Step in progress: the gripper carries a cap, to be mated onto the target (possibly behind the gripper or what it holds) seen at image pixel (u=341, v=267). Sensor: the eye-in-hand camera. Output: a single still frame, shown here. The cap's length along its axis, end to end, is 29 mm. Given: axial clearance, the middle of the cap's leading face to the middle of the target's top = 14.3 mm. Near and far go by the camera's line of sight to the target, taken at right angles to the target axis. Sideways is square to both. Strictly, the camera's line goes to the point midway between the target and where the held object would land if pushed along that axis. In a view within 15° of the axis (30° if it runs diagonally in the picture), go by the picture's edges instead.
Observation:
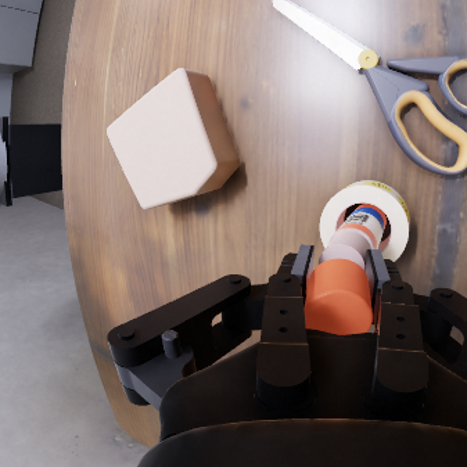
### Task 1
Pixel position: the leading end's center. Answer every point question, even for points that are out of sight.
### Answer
(338, 284)
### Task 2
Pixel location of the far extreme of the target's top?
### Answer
(330, 285)
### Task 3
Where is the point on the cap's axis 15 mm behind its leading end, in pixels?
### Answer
(338, 302)
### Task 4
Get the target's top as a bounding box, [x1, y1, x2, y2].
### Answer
[317, 244, 365, 289]
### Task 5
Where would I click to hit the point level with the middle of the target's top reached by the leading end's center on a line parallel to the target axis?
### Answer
(345, 272)
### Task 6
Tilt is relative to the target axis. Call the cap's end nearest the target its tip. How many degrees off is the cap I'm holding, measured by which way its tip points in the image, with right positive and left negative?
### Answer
-13.1°
